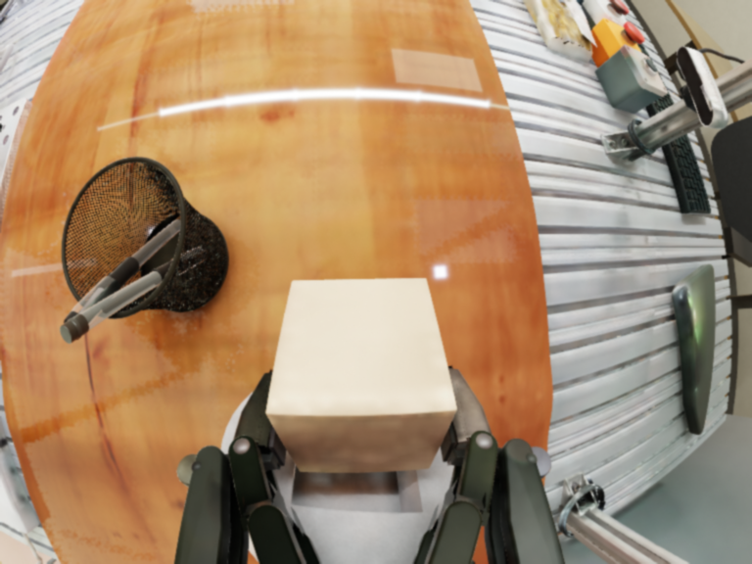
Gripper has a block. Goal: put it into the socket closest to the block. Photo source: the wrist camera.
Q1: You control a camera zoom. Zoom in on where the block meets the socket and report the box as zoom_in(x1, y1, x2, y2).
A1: zoom_in(190, 224, 530, 564)
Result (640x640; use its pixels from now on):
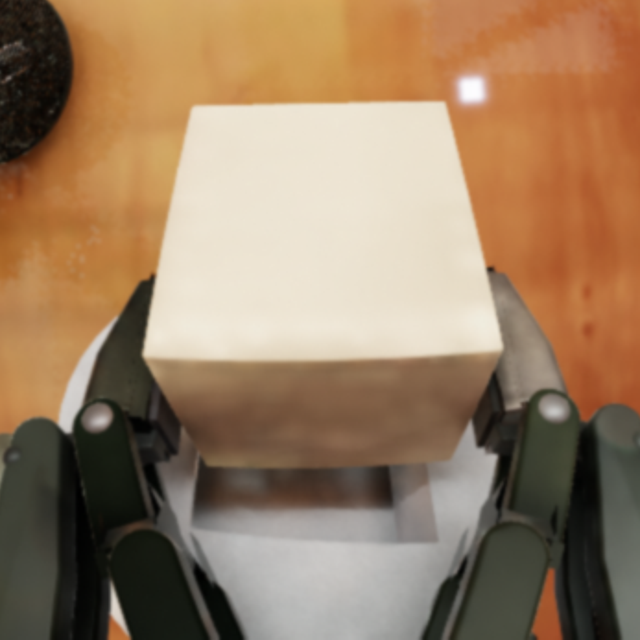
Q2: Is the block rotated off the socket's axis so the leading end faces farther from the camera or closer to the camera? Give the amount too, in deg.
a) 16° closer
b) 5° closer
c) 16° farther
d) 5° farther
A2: c
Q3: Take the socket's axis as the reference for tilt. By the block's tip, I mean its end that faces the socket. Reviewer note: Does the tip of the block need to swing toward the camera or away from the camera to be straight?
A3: The tip needs to swing 16° toward the camera.
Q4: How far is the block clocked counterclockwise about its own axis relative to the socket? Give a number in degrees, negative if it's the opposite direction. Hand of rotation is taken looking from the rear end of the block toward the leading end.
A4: 1
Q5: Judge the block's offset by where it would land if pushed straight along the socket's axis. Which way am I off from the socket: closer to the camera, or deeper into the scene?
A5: Deeper into the scene.
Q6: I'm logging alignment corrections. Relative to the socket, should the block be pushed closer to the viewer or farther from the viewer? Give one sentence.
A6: It should be pushed closer to the viewer.
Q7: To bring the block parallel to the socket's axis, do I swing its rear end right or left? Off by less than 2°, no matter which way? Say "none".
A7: Right
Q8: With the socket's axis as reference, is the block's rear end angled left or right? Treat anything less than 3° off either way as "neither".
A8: Left
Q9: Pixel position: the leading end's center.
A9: [325, 354]
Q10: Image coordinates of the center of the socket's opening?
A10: [314, 432]
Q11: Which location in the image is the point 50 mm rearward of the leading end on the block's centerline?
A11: [321, 237]
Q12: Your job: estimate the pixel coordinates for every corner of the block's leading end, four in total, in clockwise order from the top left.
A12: [224, 258], [422, 254], [451, 460], [206, 467]
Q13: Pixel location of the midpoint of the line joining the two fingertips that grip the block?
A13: [322, 269]
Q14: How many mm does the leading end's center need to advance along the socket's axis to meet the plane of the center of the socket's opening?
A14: 18.5 mm
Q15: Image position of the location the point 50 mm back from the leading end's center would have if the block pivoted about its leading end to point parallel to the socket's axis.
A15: [371, 203]
